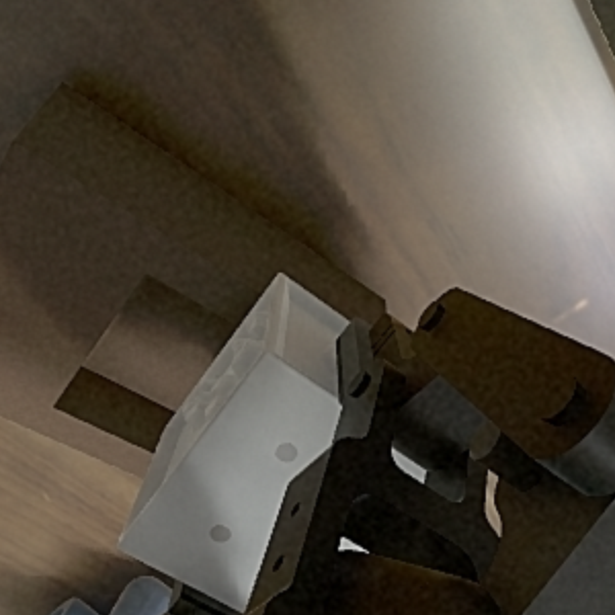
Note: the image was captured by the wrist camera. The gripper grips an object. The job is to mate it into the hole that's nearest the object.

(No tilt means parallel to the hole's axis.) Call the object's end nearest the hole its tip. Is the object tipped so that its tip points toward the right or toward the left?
Its tip points toward the right.

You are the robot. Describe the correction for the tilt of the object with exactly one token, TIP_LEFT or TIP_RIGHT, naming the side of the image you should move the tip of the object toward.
TIP_LEFT

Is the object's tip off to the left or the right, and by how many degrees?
The right, 1.7°

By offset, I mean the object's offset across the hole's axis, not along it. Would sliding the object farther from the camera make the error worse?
No

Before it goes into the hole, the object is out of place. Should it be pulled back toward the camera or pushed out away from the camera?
Pushed out

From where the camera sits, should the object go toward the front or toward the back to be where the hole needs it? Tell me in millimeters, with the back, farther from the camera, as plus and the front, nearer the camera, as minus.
+10.2 mm

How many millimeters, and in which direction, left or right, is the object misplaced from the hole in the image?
31.2 mm, right

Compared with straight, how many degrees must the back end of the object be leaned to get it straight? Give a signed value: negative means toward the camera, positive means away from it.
+15.4°
